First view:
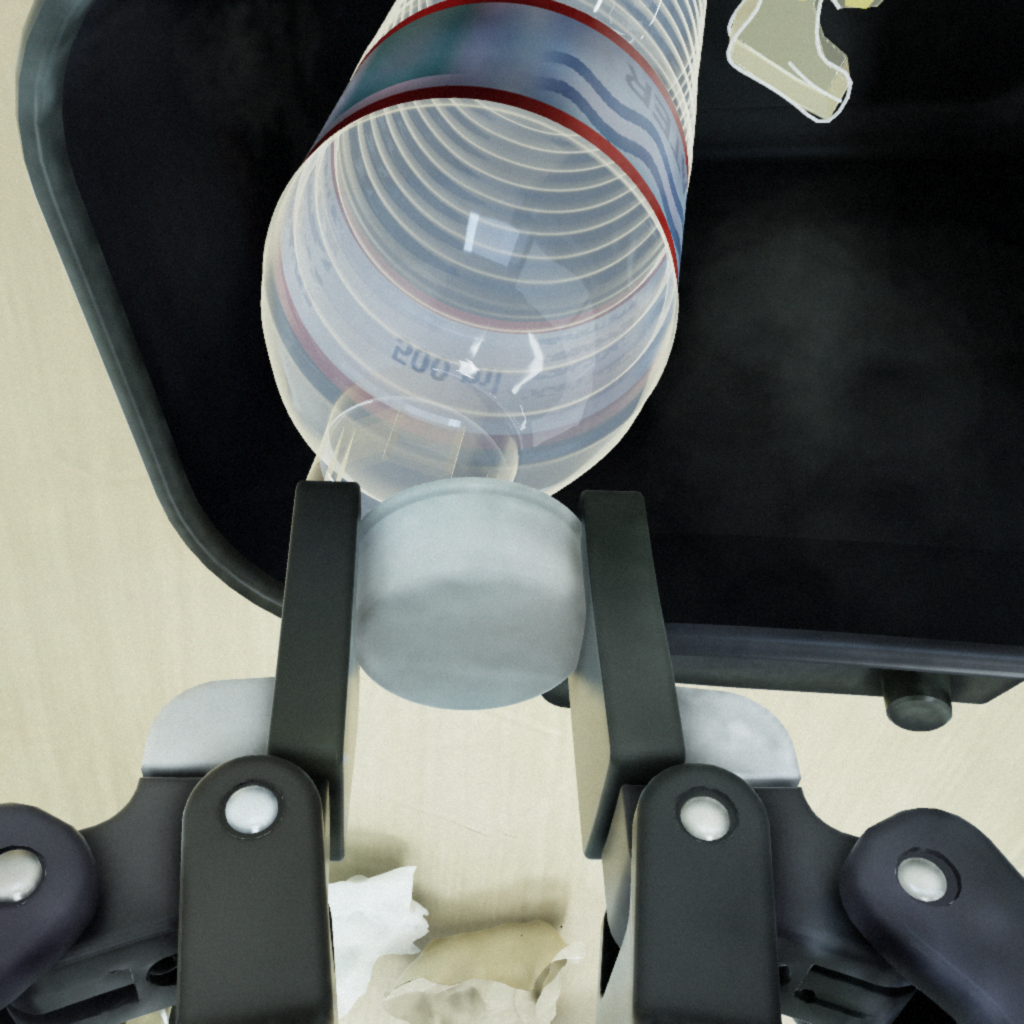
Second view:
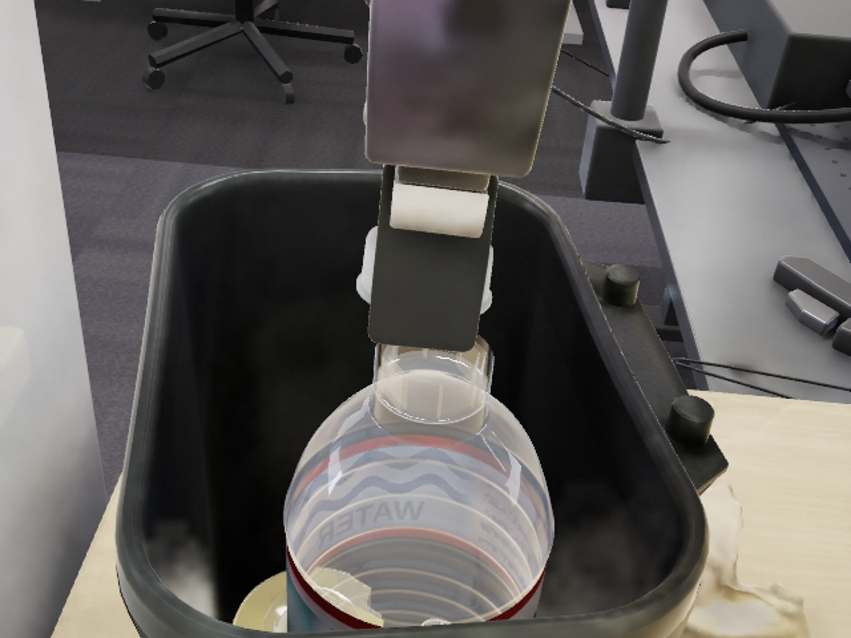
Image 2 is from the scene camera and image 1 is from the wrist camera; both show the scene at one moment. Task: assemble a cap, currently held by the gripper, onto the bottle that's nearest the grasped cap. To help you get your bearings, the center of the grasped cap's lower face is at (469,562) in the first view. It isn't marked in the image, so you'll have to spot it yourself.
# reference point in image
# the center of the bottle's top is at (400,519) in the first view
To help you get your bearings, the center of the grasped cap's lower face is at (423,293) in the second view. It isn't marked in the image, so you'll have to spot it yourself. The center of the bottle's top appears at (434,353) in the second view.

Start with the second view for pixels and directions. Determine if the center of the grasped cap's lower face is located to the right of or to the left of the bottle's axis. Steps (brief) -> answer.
Leading end at (423,293), bottle at (434,353)
Gap along the axis ≈ 8.3 mm
Pushed straight on, it lands at (421,324)
Its miss has a component of 15.9 px left
Scale that way ≈ 4.65 px/mm
Offset = 15.9 / 4.65 = 3.4 mm
Final answer: Left

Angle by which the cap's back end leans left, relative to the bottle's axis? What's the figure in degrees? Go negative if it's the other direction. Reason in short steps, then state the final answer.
Leading end at (423,293)
10 mm back along its center line: (429,249)
If it were straight, that would be at (427,253)
The difference has a component of 1.9 px right
At about 4.77 px/mm, that's 1.9 / 4.77 = 0.4 mm
Its back end leans asin(0.4 / 10) = 2° that way, so its leading end points left
Final answer: -2

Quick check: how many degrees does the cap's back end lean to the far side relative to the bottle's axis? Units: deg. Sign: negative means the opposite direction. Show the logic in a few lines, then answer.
If it were straight, the cap would be seen about 56° from end-on
It's seen about 68° from end-on
Its back end leans 68 - 56 = 12° to the far side, so its leading end points to the near side
Final answer: 12

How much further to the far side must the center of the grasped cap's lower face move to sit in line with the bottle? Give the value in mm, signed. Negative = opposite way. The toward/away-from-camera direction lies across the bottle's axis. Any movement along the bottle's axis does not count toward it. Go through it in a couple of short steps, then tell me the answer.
The second view: leading end at (423,293), bottle at (434,353)
The first view: leading end at (469,562), bottle at (400,519)
Let g be the gap along the axis, d the offset away from the second view's camera, and s the offset to the right in the second view
s ≈ -3.4 mm
In the second view it looks 12.7 mm out along the axis: 0.8 g + 0.6 d + 0.01 s = 12.7
In the first view it looks 9.3 mm across the axis (right is positive): 0.98 d + 0.18 s = 9.3
Solving: g = 8.3 mm, d = 10.1 mm
Final answer: -10.1
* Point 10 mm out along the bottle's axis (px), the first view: (381,577)
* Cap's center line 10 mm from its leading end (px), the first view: (471,630)
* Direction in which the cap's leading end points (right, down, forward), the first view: [-0.04, -0.73, 0.68]
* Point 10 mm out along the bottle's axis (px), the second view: (438,314)
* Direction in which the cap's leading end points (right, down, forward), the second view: [-0.12, 0.91, 0.40]
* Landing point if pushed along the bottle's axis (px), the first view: (481,514)

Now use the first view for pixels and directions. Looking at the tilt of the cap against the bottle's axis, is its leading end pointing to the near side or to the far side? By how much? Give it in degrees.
Near side, 1 degree

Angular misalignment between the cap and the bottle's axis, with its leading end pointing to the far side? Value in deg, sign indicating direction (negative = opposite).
-1
